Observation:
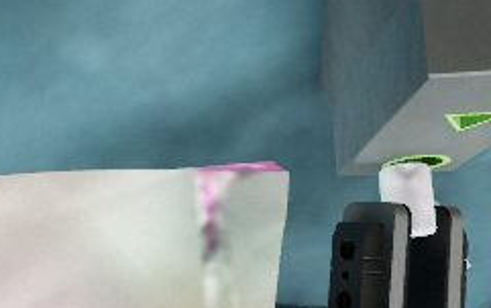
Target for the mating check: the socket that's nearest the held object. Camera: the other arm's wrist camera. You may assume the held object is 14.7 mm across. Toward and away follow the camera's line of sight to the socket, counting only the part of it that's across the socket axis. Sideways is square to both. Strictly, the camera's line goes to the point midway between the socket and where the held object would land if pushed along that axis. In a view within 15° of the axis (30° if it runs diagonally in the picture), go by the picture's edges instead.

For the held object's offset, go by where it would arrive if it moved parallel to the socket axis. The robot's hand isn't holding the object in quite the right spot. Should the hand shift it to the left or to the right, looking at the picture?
It should shift it to the right.

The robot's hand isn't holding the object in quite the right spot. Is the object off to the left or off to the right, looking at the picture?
It's off to the left.

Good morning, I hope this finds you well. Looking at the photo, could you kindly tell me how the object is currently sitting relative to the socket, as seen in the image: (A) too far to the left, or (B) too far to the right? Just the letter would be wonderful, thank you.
A
